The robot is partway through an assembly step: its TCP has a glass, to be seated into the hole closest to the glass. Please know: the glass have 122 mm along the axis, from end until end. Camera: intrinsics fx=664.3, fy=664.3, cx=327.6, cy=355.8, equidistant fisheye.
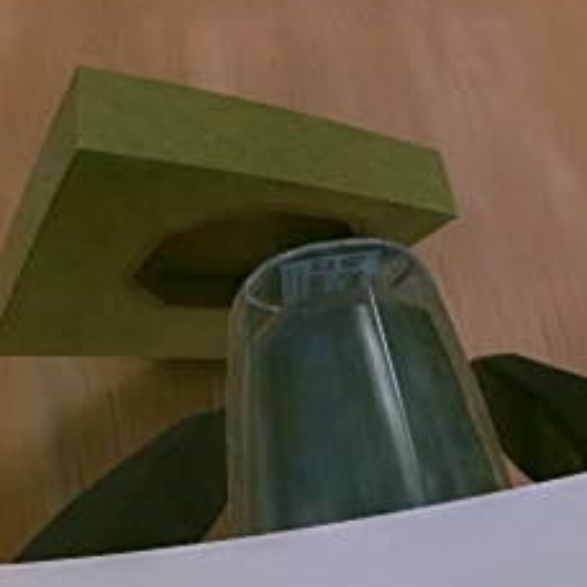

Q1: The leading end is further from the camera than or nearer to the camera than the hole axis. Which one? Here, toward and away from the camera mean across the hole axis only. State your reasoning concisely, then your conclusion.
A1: Leading end at (327,275), hole at (249,266)
Gap along the axis ≈ 2.6 mm
Pushed straight in, it lands at (325,267)
Its miss has a component of 13.9 px further from the camera
Scale that way ≈ 1.47 px/mm
Offset = 13.9 / 1.47 = 9.5 mm
Answer: further

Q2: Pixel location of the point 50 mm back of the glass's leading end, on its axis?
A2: (363,458)

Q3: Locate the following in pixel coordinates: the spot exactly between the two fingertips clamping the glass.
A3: (355,402)

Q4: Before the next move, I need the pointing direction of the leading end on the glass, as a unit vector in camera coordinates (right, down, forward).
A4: [-0.19, -0.95, 0.25]

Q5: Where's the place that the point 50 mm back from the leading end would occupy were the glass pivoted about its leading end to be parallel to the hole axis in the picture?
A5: (362,458)
